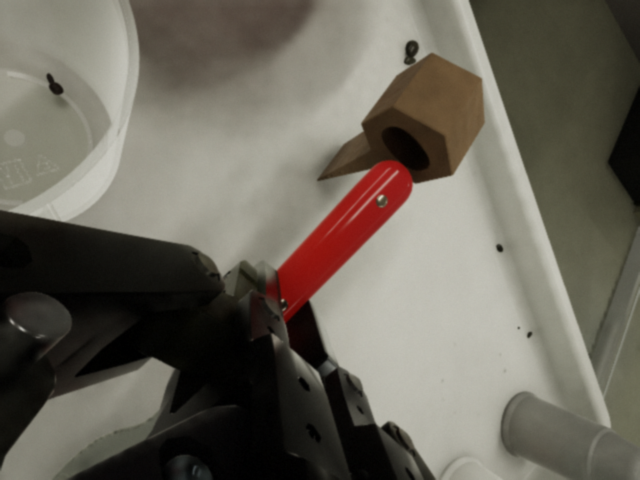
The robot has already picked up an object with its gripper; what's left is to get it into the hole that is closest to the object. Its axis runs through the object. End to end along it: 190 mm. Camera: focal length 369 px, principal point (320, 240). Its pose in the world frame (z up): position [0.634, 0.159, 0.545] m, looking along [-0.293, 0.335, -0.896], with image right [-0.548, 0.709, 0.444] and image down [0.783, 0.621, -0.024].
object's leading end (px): (404, 168)
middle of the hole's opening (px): (405, 149)
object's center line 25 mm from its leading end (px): (358, 216)
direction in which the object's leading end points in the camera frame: [0.69, -0.71, 0.12]
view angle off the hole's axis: 55 degrees
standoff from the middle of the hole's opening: 3 mm
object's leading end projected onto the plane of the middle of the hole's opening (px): (409, 161)
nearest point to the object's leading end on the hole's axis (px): (400, 156)
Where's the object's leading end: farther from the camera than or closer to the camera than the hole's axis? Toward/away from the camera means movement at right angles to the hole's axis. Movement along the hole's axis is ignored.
farther
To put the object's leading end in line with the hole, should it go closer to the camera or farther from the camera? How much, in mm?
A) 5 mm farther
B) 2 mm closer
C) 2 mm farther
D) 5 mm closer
D
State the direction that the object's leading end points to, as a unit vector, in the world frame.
[-0.97, 0.09, 0.22]
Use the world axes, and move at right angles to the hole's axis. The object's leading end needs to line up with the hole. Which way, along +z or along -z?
+z
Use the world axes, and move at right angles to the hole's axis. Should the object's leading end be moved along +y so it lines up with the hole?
no
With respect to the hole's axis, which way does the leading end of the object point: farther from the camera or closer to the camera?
closer
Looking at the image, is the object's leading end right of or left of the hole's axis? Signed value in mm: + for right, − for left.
4
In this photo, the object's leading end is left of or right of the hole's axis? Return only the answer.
right
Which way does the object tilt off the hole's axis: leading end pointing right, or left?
right
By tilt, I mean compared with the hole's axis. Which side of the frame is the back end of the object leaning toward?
Left
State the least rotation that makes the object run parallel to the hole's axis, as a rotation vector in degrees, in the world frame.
[0, -12, 5]
